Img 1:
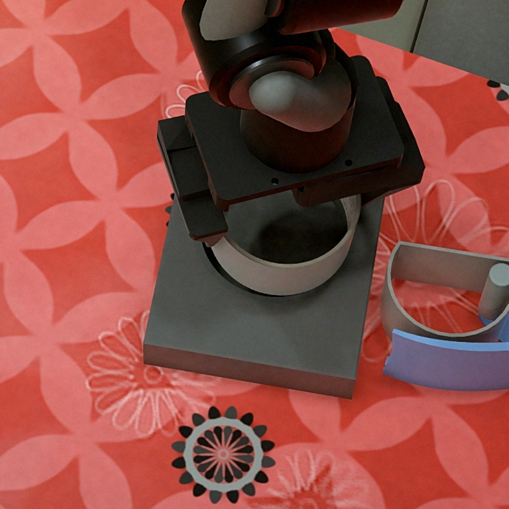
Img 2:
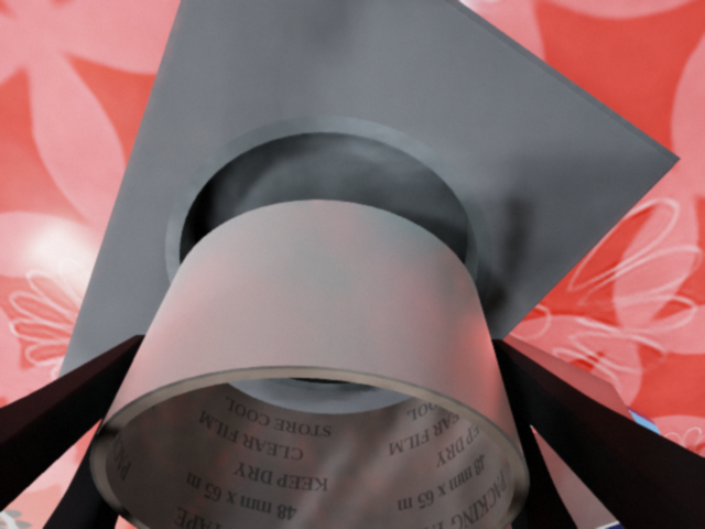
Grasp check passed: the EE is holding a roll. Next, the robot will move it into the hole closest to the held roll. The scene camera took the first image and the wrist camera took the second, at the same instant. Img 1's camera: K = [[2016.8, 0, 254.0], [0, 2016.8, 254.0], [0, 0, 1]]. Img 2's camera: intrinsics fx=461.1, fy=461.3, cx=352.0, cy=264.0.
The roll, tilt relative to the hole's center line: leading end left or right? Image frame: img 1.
left
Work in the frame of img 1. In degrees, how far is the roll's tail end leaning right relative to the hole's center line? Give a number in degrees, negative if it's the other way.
+2
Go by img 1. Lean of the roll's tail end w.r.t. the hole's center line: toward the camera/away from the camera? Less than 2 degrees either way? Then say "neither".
toward
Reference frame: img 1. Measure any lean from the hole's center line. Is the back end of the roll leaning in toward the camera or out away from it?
toward
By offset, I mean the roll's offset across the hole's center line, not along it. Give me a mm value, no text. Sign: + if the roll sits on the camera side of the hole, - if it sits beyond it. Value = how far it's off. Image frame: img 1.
6.0
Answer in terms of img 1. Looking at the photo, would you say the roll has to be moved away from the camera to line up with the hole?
Yes
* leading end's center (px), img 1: (280, 226)
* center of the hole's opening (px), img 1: (275, 229)
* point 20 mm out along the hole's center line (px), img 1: (276, 213)
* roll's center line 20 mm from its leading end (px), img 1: (282, 213)
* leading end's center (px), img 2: (326, 331)
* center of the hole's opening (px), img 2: (329, 279)
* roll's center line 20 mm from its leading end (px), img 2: (321, 393)
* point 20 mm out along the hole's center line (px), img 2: (325, 322)
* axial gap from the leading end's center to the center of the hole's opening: 15.8 mm
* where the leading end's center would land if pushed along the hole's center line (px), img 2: (329, 297)
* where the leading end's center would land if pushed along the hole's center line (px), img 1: (278, 238)
